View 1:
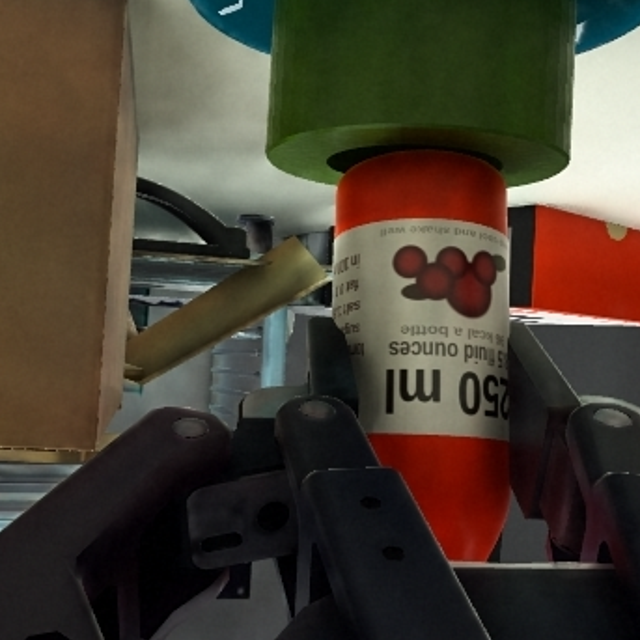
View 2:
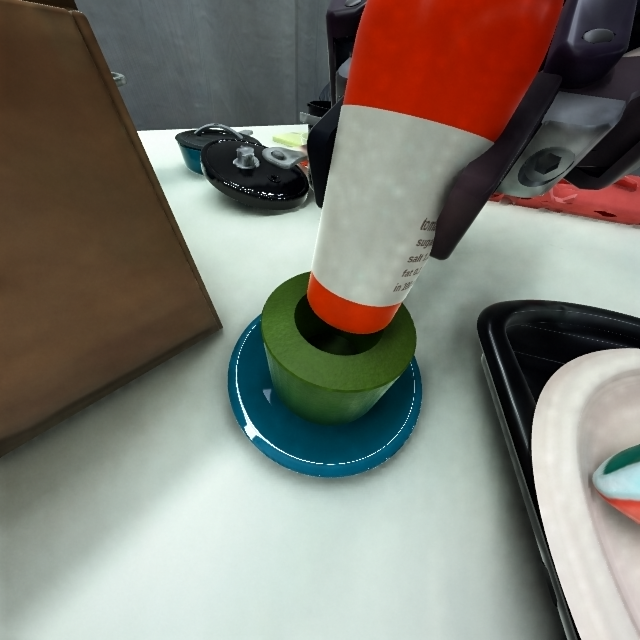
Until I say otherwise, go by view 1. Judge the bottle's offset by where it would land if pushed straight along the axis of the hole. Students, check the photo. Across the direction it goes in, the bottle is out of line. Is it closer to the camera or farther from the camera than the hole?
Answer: Closer
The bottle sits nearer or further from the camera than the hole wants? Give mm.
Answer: Nearer, 3 mm.
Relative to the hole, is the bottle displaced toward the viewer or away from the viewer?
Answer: Toward the viewer
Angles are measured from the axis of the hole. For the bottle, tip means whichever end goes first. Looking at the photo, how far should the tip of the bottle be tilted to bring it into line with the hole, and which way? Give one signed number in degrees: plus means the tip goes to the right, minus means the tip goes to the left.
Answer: 2.3°
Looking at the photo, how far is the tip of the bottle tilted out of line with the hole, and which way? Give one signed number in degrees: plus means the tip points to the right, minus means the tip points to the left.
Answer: -2.3°
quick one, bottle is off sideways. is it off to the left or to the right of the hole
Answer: to the right
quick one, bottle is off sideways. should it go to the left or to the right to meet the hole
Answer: to the left
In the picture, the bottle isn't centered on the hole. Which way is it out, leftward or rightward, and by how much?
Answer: Rightward, 1 mm
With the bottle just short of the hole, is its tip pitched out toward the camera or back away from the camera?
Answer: Back away from the camera
